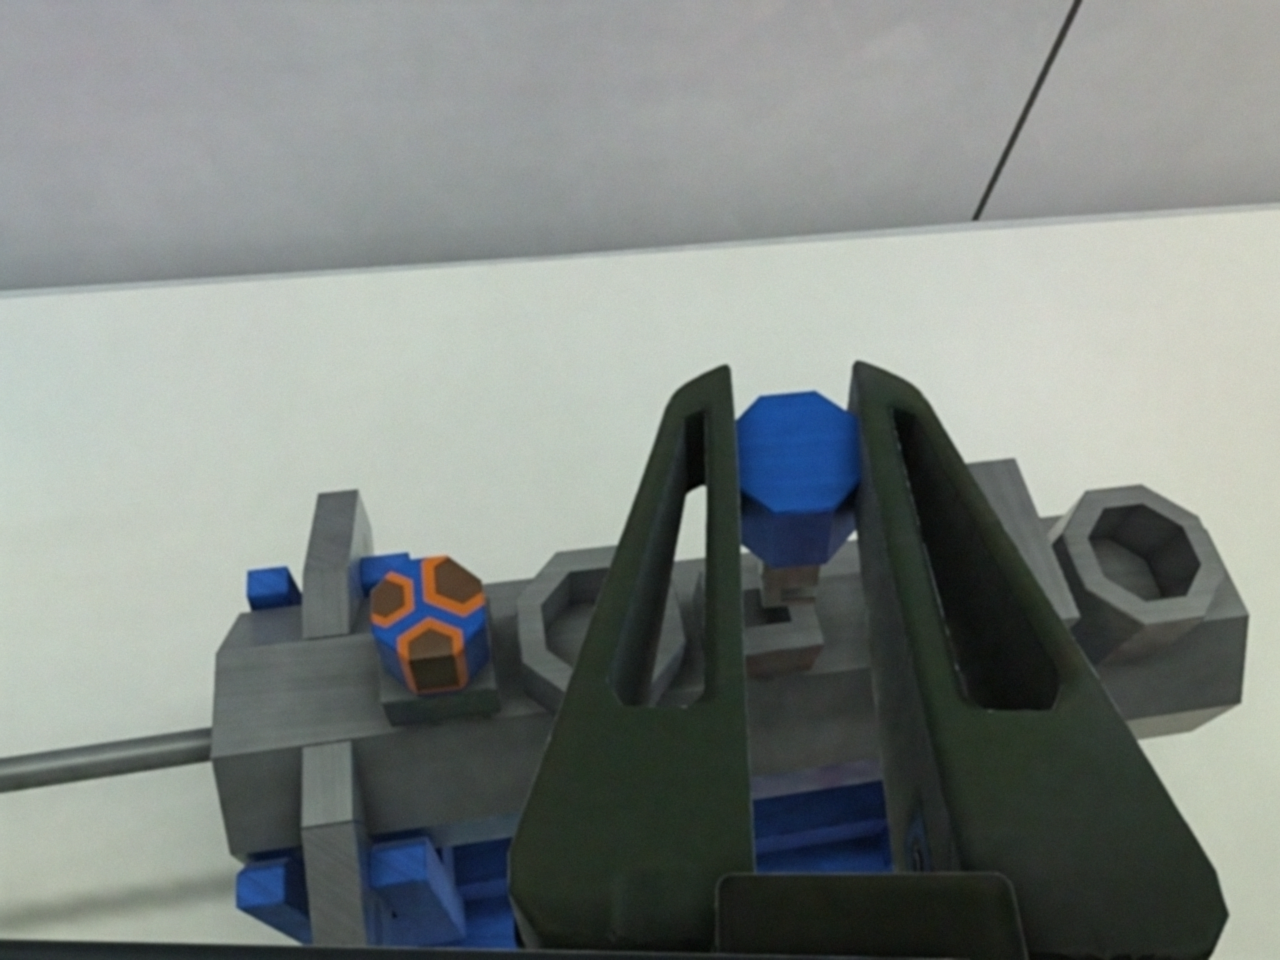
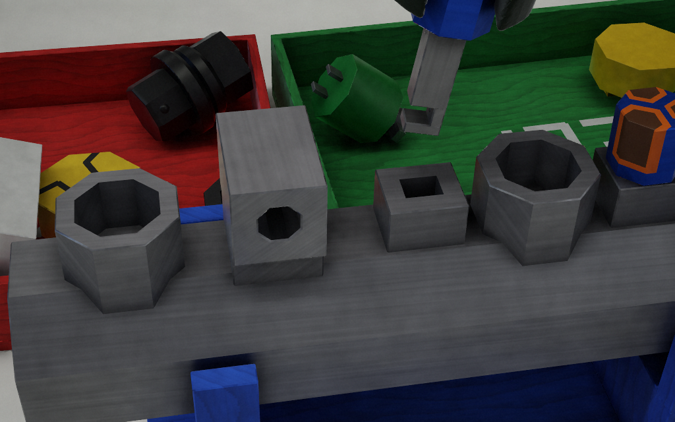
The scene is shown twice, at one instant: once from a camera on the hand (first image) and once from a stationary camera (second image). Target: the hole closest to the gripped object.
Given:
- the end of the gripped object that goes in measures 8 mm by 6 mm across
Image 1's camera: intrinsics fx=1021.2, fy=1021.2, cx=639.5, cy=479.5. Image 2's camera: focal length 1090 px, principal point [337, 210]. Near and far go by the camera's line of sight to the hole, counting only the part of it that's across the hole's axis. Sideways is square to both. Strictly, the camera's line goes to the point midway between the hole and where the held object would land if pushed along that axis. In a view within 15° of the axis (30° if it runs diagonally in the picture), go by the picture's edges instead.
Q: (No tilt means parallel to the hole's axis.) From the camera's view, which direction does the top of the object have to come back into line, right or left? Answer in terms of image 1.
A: Right
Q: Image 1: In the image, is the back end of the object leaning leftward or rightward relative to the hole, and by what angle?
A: Leftward, 8°
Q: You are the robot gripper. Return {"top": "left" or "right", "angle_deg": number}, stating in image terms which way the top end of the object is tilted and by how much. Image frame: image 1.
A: {"top": "left", "angle_deg": 8}
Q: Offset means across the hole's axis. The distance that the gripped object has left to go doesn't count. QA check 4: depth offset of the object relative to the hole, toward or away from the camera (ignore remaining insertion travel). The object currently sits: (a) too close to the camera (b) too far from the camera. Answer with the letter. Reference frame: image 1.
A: a
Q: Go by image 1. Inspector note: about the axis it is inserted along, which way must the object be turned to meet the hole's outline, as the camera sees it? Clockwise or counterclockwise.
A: counterclockwise
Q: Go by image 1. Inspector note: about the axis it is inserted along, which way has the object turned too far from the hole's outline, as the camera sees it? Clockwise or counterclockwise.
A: clockwise
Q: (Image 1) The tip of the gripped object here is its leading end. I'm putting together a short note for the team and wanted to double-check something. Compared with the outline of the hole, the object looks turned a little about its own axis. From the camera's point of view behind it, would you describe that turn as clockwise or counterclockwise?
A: Clockwise
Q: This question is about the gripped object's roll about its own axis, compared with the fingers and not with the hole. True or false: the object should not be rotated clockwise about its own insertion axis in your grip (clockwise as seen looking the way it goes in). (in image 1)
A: False
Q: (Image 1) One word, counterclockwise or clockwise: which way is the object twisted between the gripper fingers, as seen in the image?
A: counterclockwise
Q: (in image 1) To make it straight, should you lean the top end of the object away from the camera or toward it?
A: away
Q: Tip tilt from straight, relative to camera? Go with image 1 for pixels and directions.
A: 6° away from the camera.
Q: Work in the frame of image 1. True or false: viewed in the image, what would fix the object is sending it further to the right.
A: False
